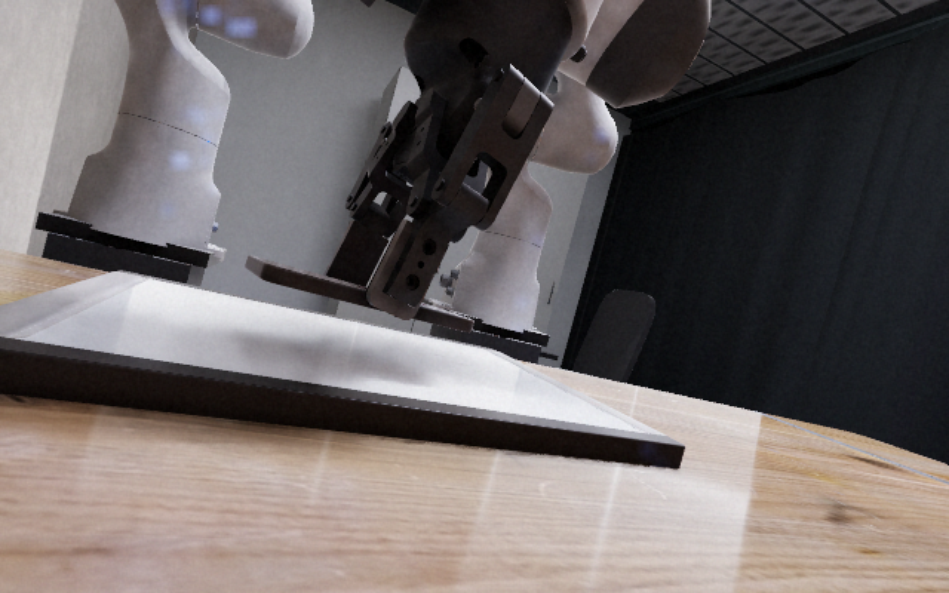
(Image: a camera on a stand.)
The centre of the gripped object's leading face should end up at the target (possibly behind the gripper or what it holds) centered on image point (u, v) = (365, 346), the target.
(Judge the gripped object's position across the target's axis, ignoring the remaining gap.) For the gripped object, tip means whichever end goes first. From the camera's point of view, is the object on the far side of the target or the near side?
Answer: The near side
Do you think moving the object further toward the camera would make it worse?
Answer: Yes
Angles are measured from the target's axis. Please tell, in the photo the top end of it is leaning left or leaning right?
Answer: right
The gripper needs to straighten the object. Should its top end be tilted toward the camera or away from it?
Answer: toward
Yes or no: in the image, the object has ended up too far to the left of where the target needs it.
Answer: Yes
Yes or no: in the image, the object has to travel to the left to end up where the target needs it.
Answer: No
